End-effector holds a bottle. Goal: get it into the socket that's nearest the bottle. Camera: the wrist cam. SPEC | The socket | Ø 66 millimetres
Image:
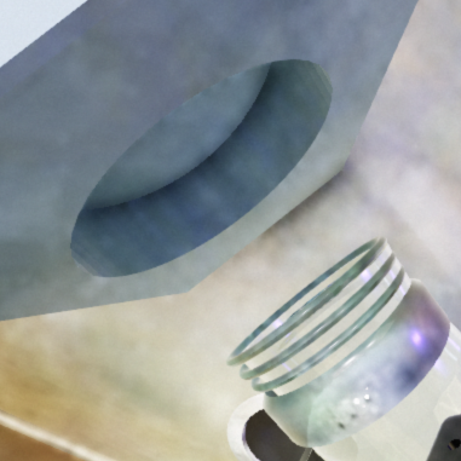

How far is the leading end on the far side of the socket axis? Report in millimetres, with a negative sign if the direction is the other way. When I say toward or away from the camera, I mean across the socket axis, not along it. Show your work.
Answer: Leading end at (302, 295), socket at (220, 189)
Gap along the axis ≈ 30.3 mm
Pushed straight in, it lands at (229, 205)
Its miss has a component of 18.0 px farther from the camera
Scale that way ≈ 1.28 px/mm
Offset = 18.0 / 1.28 = 14.1 mm
=> +14.1
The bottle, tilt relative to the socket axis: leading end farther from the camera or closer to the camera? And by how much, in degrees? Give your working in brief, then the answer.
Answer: If it were straight, the bottle would be seen about 93° from end-on
It's seen about 94° from end-on
Its rear end leans 94 - 93 = 1° farther from the camera, so its leading end points closer to the camera
=> closer, 1°
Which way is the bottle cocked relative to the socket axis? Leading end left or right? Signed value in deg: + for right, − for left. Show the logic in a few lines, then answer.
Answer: Leading end at (302, 295)
50 mm back along its center line: (389, 400)
If it were straight, that would be at (389, 401)
The difference has a component of 0.6 px right
At about 2.57 px/mm, that's 0.6 / 2.57 = 0.2 mm
Its rear end leans asin(0.2 / 50) = 0° that way
=> 0
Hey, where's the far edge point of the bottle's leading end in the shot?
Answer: (299, 290)
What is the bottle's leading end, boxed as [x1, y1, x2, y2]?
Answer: [223, 233, 383, 362]
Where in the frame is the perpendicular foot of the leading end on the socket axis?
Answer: (307, 296)
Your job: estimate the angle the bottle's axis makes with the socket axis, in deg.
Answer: 1°
